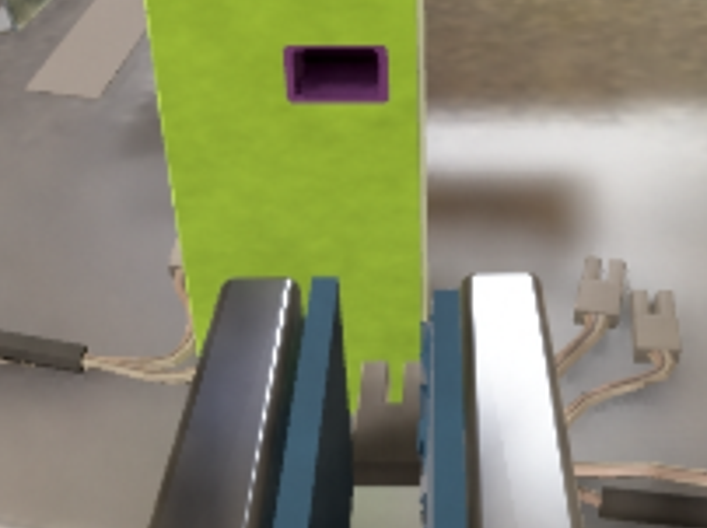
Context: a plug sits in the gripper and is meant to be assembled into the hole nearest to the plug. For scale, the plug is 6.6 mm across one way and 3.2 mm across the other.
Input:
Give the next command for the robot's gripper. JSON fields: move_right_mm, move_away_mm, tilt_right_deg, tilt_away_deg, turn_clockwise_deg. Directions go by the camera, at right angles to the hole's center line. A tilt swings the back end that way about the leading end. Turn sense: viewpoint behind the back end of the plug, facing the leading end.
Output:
{"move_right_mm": -9.2, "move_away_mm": -10.0, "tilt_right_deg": 1, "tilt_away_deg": 3, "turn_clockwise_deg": 1}

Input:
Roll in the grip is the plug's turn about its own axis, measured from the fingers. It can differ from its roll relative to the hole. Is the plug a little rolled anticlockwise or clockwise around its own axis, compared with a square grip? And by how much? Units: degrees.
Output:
0°

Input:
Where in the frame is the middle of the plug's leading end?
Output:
(397, 372)

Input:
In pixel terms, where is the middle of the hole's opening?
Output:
(336, 74)

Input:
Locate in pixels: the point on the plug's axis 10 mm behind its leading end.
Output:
(391, 450)

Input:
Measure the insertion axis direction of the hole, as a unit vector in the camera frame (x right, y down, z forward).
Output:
[0.03, -0.47, 0.88]

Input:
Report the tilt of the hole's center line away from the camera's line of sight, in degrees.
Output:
30°

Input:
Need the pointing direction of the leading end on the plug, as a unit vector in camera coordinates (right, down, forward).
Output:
[0.04, -0.43, 0.90]

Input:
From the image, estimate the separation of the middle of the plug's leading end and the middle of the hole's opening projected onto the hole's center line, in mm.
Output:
35.2 mm

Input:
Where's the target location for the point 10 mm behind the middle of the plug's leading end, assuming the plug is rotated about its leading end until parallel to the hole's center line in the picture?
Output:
(393, 453)

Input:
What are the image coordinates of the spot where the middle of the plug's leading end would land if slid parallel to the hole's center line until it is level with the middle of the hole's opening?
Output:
(409, 157)

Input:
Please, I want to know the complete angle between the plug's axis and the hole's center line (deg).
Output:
3°
